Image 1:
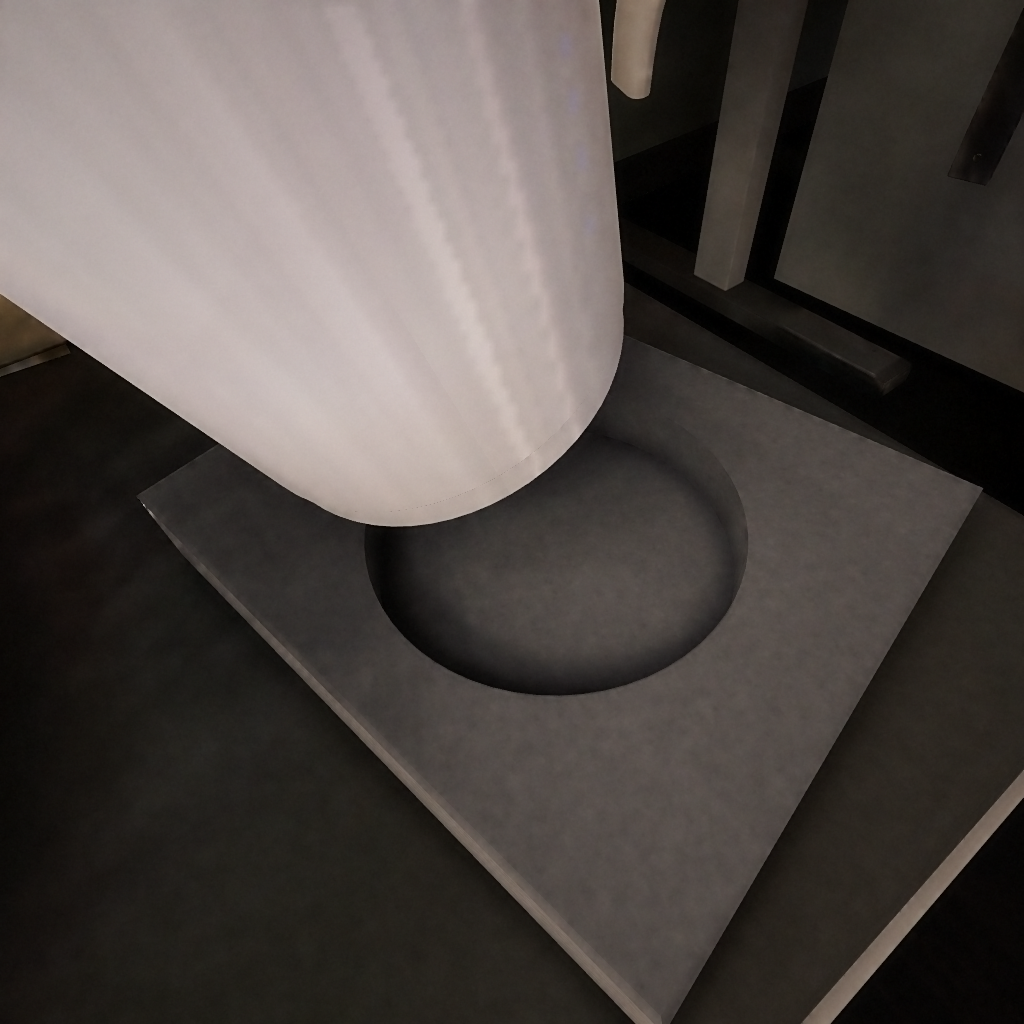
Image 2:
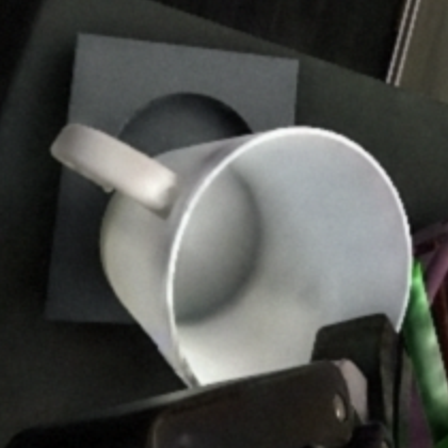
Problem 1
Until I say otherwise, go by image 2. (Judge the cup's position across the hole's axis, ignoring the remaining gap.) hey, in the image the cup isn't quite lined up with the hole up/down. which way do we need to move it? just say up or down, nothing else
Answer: up
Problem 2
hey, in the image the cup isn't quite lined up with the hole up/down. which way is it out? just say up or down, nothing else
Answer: down
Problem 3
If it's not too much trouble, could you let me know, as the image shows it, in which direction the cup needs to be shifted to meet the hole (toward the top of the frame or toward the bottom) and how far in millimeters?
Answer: Toward the top of the frame, 25.2 mm
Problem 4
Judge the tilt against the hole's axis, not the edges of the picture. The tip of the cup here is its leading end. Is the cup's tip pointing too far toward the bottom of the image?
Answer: No
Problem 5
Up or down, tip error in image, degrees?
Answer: Up 2°
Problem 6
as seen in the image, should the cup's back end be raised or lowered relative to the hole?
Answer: it should be raised.
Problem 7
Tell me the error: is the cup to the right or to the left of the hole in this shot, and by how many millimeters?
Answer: To the left, 2.7 millimeters
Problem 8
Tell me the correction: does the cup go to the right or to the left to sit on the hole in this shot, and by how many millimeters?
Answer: To the right, 2.7 millimeters
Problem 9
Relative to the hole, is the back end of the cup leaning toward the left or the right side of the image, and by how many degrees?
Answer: Toward the right side, 18 degrees
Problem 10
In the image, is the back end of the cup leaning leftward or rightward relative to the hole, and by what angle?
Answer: Rightward, 18°
